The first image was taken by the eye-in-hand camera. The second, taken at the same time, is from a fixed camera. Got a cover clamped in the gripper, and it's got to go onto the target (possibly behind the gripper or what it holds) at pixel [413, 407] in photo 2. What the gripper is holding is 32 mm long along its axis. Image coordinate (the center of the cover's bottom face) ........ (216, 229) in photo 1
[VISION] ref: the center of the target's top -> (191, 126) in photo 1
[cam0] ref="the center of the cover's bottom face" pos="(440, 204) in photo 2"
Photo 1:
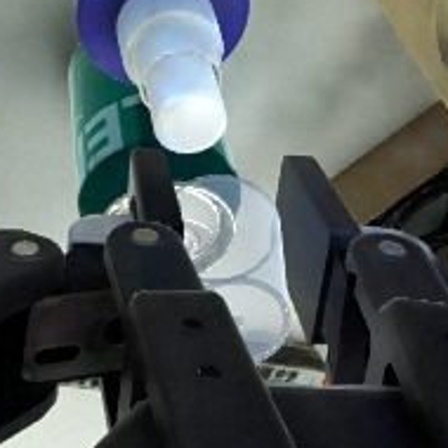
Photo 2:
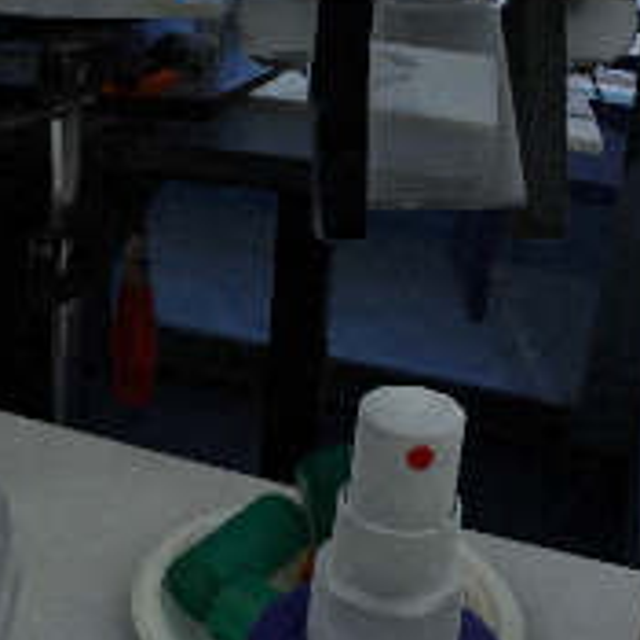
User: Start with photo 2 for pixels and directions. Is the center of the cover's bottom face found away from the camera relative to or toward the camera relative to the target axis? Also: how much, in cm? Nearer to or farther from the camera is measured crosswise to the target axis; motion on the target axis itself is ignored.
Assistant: Toward, 0.05 cm
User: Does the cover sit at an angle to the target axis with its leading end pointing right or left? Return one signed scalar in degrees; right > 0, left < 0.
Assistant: 8.3
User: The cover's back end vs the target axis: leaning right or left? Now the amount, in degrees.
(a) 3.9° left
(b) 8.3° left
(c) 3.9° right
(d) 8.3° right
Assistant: b
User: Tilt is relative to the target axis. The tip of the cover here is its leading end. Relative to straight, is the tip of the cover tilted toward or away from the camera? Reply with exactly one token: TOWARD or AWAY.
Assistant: TOWARD
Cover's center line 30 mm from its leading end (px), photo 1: (235, 319)
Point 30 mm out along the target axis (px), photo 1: (213, 213)
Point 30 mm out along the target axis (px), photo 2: (436, 231)
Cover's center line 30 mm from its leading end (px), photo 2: (436, 6)
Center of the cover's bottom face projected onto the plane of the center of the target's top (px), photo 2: (413, 408)
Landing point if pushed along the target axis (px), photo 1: (190, 127)
